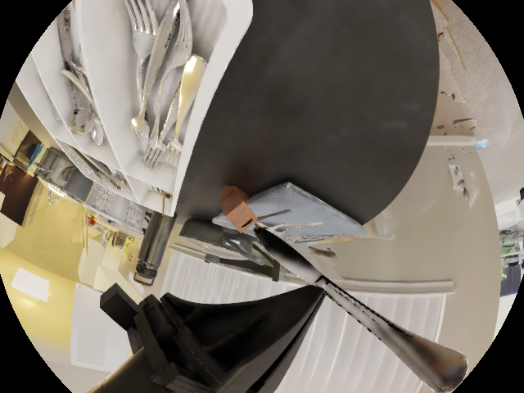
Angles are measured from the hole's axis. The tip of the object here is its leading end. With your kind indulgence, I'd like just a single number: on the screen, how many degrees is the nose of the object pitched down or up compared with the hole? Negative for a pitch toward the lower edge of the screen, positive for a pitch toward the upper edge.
-4°
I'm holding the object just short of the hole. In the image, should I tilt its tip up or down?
Up
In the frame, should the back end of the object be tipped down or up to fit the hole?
down
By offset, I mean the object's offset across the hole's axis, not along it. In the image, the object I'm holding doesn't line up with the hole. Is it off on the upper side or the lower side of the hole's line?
upper
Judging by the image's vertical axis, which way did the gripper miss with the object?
Up
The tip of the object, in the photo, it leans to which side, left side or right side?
left
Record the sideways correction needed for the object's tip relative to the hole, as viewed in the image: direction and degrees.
Right, 6°
